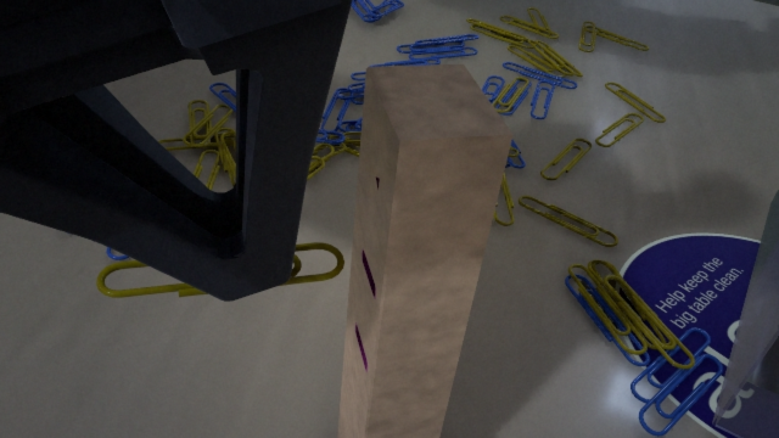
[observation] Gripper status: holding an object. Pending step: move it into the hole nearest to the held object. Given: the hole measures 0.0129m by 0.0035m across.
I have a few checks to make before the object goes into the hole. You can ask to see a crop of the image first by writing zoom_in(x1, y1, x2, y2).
zoom_in(290, 180, 420, 310)
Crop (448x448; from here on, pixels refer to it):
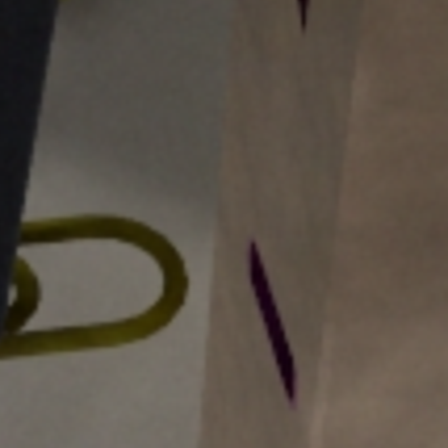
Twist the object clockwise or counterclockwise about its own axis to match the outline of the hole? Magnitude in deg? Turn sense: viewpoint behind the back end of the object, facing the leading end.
3.9° counterclockwise
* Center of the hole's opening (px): x=271, y=319
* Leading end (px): x=186, y=270
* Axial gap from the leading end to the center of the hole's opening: 4.9 mm
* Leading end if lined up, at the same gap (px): x=195, y=327
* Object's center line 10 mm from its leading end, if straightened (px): x=29, y=285
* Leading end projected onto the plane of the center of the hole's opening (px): x=261, y=263
